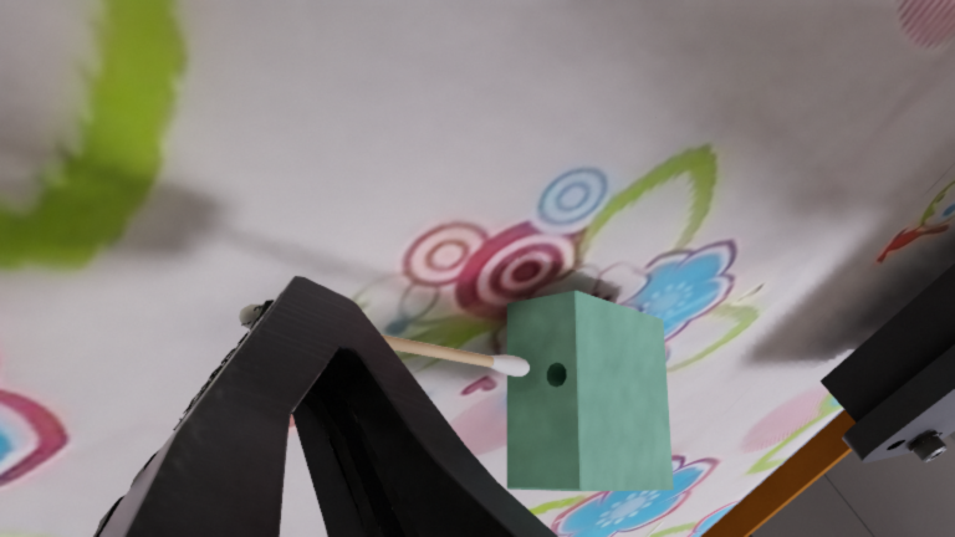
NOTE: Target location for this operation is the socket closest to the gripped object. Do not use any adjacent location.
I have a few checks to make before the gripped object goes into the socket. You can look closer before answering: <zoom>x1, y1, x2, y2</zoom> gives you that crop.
<zoom>430, 260, 610, 440</zoom>
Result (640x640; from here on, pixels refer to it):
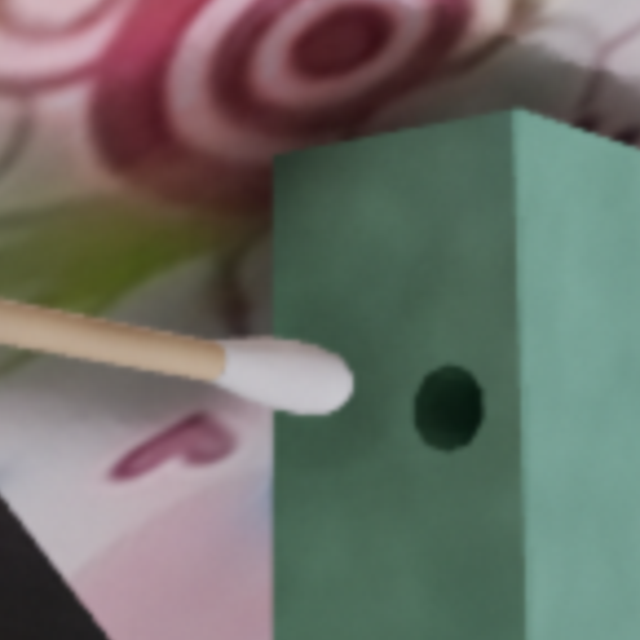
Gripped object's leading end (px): (343, 386)
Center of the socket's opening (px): (448, 408)
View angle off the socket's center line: 36.7°
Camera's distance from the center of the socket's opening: 15.4 cm
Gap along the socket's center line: 6.7 mm
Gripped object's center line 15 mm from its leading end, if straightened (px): (173, 354)
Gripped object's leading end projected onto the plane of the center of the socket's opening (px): (411, 398)
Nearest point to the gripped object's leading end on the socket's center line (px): (380, 395)

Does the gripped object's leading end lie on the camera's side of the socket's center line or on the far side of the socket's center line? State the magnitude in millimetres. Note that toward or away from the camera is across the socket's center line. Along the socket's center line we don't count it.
2.8 mm to the far side

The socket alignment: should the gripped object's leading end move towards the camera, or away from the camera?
Towards
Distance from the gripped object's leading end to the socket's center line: 2.8 mm
